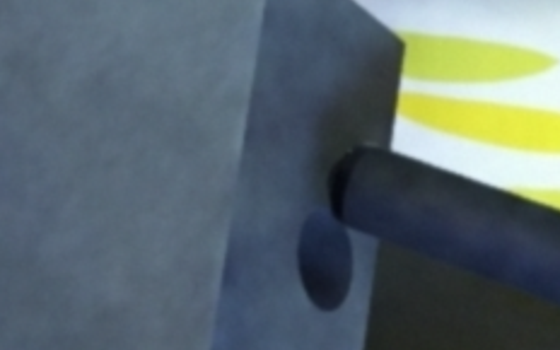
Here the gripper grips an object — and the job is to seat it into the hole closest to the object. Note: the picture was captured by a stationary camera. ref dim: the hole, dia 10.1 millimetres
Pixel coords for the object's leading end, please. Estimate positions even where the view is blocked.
(332, 175)

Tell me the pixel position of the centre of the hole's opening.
(325, 259)

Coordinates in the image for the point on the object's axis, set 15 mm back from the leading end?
(468, 224)

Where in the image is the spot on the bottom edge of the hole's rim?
(330, 311)

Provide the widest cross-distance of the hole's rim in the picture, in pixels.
104 px

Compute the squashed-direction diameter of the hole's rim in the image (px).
55 px

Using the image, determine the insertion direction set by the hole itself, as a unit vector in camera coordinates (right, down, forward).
[-0.86, 0.06, 0.51]

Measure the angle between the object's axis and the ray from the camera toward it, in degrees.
65°

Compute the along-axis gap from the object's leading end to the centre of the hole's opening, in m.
0.0014 m

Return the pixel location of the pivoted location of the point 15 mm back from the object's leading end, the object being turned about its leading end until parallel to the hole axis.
(468, 163)

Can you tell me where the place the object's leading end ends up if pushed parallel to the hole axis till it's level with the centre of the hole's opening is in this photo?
(319, 176)

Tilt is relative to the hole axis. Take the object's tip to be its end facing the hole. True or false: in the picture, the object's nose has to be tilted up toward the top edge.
False

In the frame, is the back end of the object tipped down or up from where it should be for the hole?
down

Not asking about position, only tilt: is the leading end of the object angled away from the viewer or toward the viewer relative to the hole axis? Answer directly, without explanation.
toward

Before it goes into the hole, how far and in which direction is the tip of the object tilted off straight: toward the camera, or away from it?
5° toward the camera

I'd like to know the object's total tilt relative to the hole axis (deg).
23°
